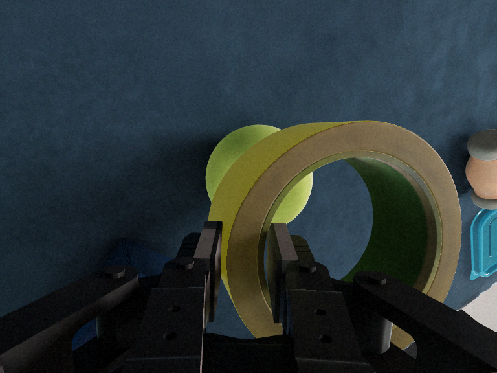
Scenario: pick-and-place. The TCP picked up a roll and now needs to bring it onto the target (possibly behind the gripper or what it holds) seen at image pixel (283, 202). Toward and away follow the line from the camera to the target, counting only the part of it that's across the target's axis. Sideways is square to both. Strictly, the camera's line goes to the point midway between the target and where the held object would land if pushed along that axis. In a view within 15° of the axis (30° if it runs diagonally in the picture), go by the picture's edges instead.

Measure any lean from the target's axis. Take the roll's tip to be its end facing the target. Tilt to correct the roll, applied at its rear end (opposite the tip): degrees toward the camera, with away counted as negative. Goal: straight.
-20°

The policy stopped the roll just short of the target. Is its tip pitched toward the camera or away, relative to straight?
Its tip is pitched away from the camera.

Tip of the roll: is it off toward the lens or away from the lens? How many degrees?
Away from the lens, 20°

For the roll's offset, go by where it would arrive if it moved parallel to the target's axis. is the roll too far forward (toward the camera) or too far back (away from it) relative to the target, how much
too far back, 6.1 mm

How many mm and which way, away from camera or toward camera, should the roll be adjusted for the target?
6.1 mm toward the camera.

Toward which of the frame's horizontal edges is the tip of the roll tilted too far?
Toward the bottom edge
